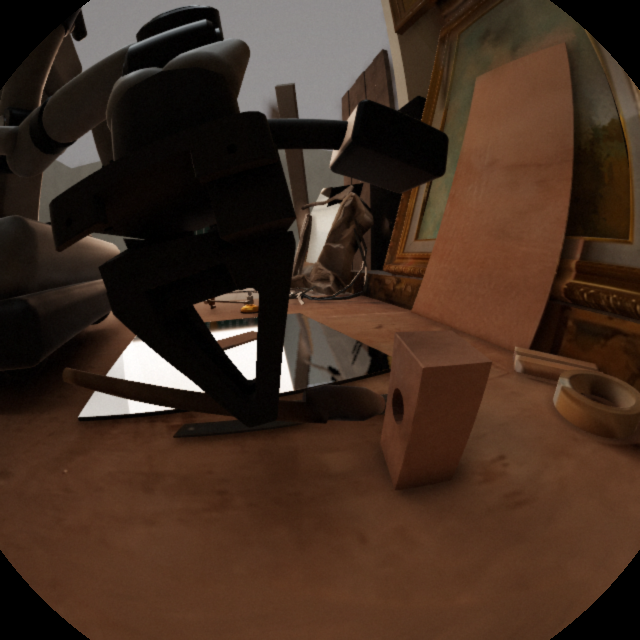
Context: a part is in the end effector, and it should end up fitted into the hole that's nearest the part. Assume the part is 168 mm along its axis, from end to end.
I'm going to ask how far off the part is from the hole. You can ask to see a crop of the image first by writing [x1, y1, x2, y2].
[240, 310, 420, 490]
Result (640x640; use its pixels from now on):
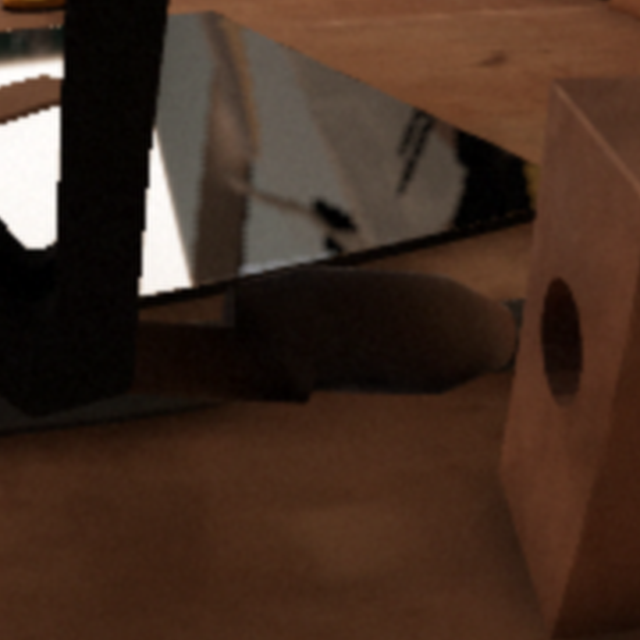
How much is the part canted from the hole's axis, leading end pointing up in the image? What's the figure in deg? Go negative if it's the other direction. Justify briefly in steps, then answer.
Leading end at (502, 336)
30 mm back along its center line: (307, 330)
If it were straight, that would be at (299, 345)
The difference has a component of 14.0 px up in the image
At about 6.99 px/mm, that's 14.0 / 6.99 = 2.0 mm
Its back end leans asin(2.0 / 30) = 4° that way, so its leading end points down in the image
Final answer: -4
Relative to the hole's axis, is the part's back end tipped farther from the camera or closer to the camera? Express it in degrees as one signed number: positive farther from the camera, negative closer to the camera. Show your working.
If it were straight, the part would be seen about 76° from end-on
It's seen about 63° from end-on
Its back end leans 76 - 63 = 13° closer to the camera, so its leading end points farther from the camera
Final answer: -13
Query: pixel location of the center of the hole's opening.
(560, 343)
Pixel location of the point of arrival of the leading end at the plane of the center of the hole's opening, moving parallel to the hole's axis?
(554, 332)
